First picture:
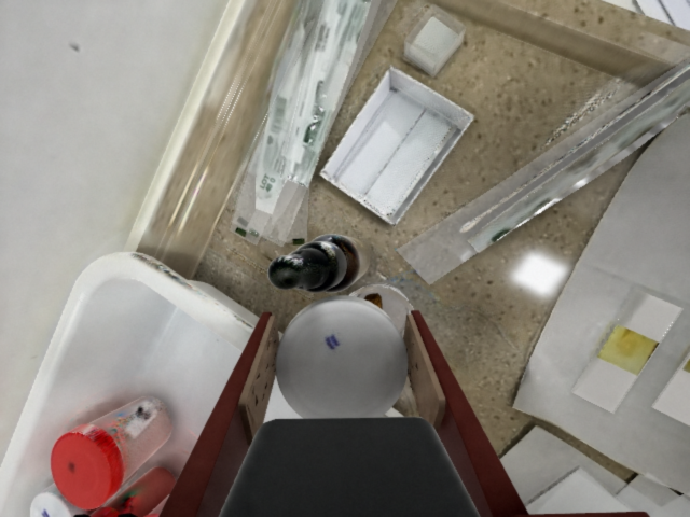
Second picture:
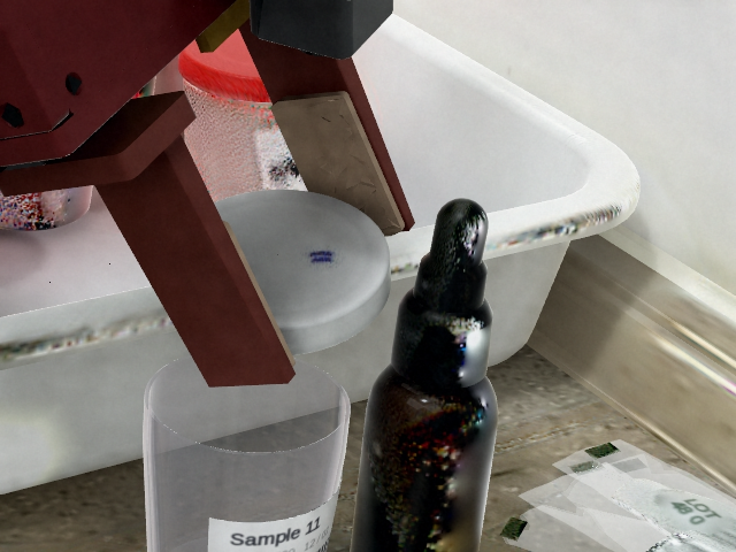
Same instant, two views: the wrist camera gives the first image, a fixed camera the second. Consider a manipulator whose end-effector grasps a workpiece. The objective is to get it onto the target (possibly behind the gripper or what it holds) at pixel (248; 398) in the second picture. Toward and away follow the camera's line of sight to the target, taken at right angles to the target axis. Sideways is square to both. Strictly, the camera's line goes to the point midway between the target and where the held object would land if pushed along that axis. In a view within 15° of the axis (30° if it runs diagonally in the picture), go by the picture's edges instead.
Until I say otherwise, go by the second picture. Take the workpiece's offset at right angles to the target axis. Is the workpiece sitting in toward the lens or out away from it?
out
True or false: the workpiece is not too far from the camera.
False
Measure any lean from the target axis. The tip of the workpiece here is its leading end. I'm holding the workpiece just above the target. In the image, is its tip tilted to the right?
Yes
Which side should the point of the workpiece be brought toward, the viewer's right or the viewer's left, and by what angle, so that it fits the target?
The viewer's left, 6°
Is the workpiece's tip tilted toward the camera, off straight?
No.
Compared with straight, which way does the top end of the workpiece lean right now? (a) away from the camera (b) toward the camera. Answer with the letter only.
b
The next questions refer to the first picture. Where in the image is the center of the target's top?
(373, 337)
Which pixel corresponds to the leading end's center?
(341, 356)
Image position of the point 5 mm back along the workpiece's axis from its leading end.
(342, 362)
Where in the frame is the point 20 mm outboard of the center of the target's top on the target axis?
(368, 352)
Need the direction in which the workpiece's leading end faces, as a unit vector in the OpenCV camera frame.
[-0.02, -0.04, 1.00]
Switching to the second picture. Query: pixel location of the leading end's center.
(277, 283)
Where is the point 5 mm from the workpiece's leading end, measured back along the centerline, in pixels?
(277, 267)
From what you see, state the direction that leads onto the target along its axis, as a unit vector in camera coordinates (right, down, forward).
[-0.10, 0.89, 0.45]
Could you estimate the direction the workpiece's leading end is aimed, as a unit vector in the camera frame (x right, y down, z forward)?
[0.00, 0.78, 0.63]
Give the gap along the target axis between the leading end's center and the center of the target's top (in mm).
26.7 mm
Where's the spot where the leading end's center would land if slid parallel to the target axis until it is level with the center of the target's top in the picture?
(269, 379)
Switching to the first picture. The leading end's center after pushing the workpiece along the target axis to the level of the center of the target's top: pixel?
(352, 335)
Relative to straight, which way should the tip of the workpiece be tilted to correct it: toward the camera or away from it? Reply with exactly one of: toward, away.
toward
